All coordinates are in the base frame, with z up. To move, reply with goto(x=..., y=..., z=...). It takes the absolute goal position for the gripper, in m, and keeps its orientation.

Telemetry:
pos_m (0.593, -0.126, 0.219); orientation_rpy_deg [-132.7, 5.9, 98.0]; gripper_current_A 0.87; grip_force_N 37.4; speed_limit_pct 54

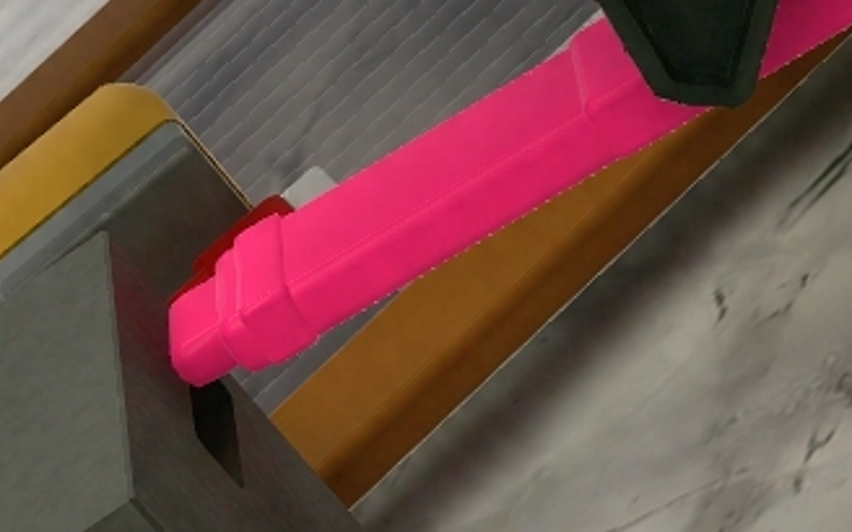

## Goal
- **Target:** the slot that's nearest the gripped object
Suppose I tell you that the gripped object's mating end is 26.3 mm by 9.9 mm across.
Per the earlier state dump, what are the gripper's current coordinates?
(0.593, -0.126, 0.219)
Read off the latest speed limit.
54%
